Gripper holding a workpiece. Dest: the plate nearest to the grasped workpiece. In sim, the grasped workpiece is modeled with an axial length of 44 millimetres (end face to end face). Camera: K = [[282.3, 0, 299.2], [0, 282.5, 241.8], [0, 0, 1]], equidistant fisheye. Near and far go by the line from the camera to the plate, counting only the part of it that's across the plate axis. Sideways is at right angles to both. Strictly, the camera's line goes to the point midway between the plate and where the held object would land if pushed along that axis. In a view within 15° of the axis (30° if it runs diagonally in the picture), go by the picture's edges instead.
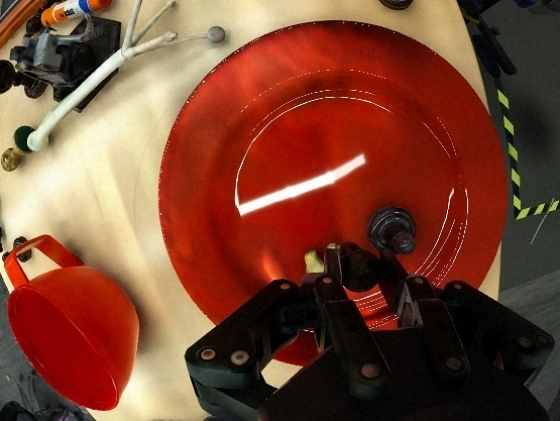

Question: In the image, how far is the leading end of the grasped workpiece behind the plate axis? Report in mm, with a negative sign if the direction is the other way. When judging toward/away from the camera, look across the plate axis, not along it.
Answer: 28.4
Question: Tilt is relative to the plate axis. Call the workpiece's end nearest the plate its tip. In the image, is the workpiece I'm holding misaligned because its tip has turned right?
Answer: No
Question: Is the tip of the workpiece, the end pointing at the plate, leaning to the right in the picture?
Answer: No
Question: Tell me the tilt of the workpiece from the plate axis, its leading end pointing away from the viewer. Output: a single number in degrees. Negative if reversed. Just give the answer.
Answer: 2
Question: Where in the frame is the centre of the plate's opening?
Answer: x=346, y=209
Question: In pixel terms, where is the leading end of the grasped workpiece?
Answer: x=349, y=253
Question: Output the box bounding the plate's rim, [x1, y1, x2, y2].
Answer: [180, 38, 491, 344]
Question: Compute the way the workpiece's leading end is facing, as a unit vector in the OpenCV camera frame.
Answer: [-0.01, -0.28, 0.96]
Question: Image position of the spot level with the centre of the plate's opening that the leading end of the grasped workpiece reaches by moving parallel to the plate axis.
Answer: x=349, y=252
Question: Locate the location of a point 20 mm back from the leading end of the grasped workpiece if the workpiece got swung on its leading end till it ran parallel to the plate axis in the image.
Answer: x=354, y=265
